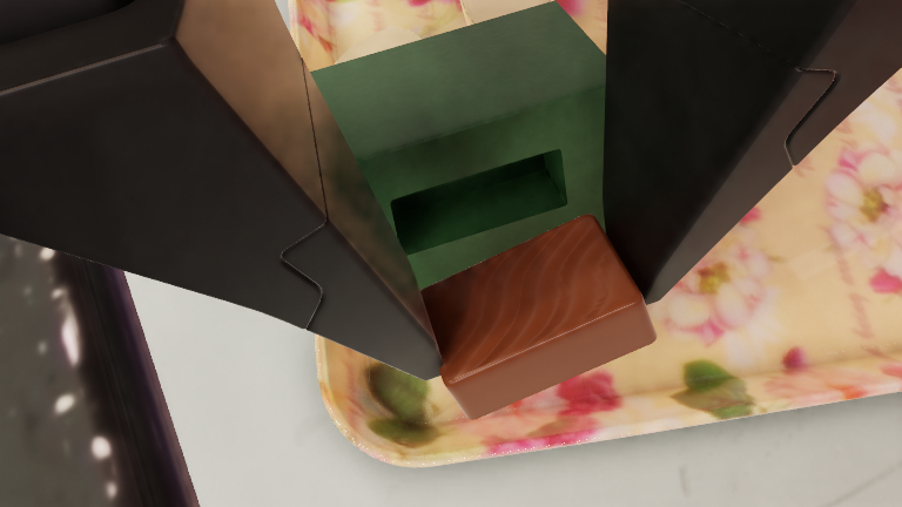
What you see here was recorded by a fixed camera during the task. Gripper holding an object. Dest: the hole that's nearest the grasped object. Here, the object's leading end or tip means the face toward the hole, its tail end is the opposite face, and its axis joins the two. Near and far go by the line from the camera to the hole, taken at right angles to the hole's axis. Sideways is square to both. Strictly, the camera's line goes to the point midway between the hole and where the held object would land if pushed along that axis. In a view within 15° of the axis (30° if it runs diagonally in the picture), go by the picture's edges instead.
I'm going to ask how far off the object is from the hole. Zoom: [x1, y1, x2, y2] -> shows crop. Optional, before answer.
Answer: [240, 80, 640, 480]
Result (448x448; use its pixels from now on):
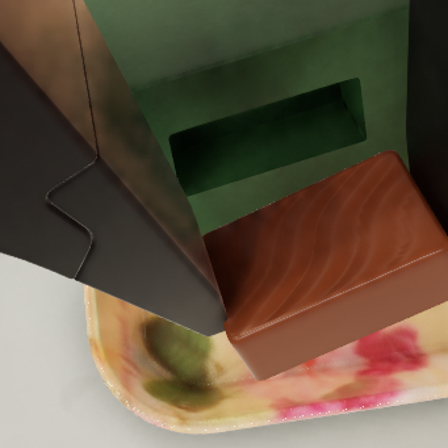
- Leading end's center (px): (301, 208)
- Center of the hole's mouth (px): (270, 138)
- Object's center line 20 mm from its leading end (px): (349, 315)
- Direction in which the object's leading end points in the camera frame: [-0.28, -0.76, 0.59]
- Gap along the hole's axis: 17.6 mm
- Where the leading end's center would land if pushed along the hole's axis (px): (269, 137)
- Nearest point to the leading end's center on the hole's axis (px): (302, 209)
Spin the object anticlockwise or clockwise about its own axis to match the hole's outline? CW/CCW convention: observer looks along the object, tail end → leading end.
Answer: Clockwise
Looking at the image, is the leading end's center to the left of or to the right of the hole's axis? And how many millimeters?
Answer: 0.0 mm
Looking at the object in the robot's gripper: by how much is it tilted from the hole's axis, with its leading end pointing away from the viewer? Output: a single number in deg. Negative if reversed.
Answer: -5
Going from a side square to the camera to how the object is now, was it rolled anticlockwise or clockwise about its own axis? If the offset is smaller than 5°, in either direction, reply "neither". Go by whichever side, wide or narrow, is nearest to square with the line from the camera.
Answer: neither
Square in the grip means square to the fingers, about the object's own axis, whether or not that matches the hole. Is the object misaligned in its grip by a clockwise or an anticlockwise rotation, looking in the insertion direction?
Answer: Anticlockwise
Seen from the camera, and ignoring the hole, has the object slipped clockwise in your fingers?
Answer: No
